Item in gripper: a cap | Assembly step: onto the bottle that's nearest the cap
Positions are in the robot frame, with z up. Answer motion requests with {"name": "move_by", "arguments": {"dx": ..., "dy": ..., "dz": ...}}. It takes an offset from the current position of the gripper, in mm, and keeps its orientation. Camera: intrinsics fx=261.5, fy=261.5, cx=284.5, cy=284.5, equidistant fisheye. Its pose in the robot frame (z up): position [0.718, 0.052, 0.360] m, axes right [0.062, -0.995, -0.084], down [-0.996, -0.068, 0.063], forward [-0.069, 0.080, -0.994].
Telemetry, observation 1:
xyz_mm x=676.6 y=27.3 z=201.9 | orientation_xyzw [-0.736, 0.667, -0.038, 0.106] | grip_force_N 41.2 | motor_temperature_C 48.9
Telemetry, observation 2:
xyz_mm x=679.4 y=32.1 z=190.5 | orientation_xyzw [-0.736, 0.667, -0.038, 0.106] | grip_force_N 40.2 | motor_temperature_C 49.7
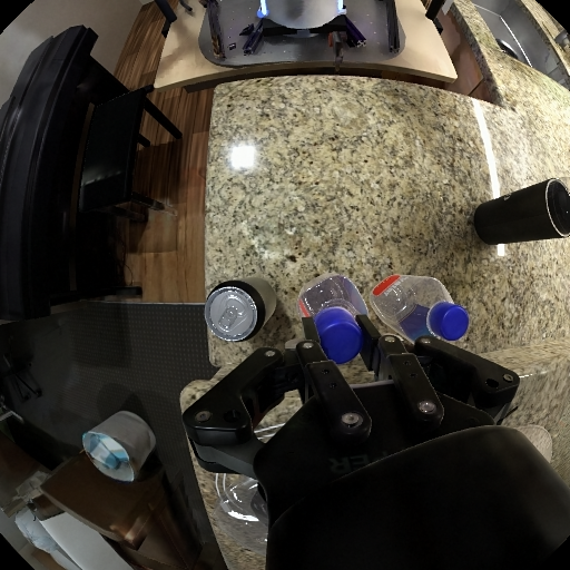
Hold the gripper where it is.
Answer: {"name": "move_by", "arguments": {"dx": 0.0, "dy": 0.0, "dz": 0.0}}

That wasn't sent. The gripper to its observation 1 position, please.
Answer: {"name": "move_by", "arguments": {"dx": -2.8, "dy": -4.8, "dz": 11.4}}

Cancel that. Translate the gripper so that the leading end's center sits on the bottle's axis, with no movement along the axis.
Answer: {"name": "move_by", "arguments": {"dx": -0.9, "dy": -7.5, "dz": 0.0}}
